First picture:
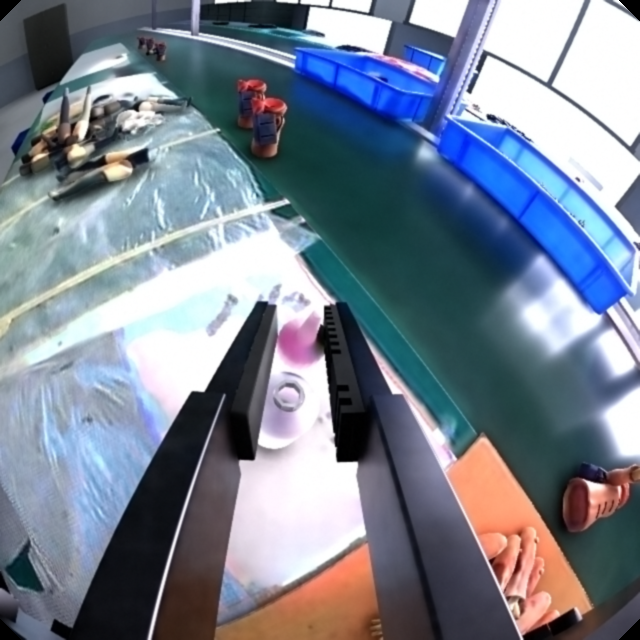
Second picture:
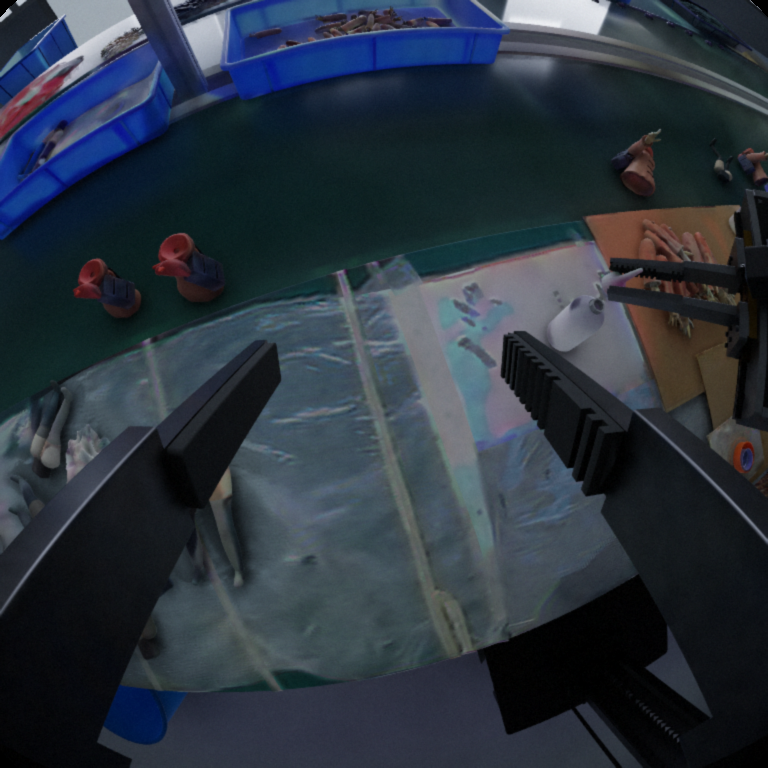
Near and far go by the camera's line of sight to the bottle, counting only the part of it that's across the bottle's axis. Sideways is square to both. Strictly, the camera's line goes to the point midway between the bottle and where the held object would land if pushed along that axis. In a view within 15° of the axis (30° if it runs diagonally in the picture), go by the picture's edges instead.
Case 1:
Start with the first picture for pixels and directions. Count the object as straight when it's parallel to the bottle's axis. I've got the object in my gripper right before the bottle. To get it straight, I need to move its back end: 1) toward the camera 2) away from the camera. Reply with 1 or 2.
2
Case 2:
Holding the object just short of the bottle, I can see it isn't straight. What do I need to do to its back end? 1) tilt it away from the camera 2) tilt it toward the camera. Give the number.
1
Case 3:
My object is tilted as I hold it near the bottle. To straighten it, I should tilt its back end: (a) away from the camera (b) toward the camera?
a
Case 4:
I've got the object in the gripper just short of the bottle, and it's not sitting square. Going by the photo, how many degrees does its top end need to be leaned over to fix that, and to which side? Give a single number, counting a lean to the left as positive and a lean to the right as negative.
3°
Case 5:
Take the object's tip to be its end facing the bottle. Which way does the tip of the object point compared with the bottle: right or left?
Left
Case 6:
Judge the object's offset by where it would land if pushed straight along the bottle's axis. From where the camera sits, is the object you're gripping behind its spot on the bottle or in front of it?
Behind
